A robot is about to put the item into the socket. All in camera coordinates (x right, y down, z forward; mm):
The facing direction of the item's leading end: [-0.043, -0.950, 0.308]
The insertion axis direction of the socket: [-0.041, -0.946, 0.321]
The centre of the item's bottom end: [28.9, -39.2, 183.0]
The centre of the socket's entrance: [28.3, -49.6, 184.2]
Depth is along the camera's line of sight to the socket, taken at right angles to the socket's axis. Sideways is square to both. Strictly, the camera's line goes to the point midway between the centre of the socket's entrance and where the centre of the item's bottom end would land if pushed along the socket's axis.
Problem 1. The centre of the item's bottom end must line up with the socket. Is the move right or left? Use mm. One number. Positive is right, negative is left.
0
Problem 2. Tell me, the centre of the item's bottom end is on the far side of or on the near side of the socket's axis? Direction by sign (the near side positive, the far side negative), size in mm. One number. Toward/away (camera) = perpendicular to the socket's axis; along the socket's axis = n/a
-2
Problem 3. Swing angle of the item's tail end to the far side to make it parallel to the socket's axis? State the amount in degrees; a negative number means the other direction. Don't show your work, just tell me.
-1
